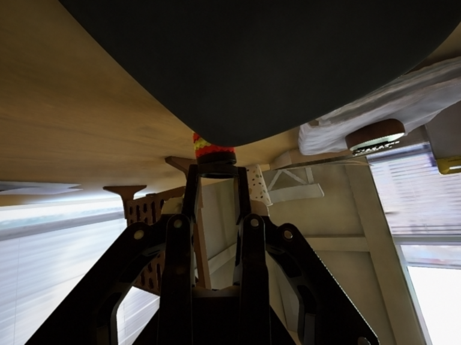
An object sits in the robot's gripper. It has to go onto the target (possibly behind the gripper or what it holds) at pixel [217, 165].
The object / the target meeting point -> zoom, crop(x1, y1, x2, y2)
crop(180, 110, 280, 210)
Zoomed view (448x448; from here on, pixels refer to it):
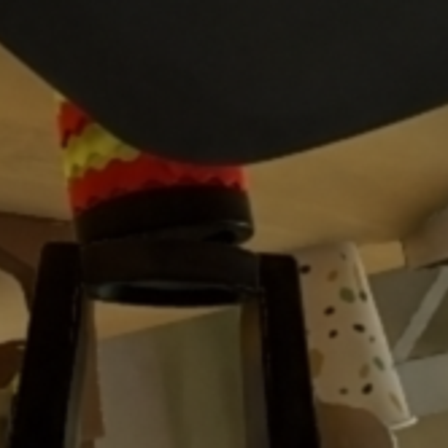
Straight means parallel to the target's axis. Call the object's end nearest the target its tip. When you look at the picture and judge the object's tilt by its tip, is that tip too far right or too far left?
The tip is too far right.
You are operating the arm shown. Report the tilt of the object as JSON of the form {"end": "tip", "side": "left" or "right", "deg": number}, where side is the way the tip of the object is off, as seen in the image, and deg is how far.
{"end": "tip", "side": "right", "deg": 10.6}
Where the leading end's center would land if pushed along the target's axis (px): (166, 239)
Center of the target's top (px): (167, 248)
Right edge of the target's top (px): (255, 234)
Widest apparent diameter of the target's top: 180 px
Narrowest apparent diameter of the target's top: 38 px
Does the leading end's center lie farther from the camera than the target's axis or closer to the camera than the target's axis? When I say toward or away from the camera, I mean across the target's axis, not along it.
Closer
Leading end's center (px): (169, 258)
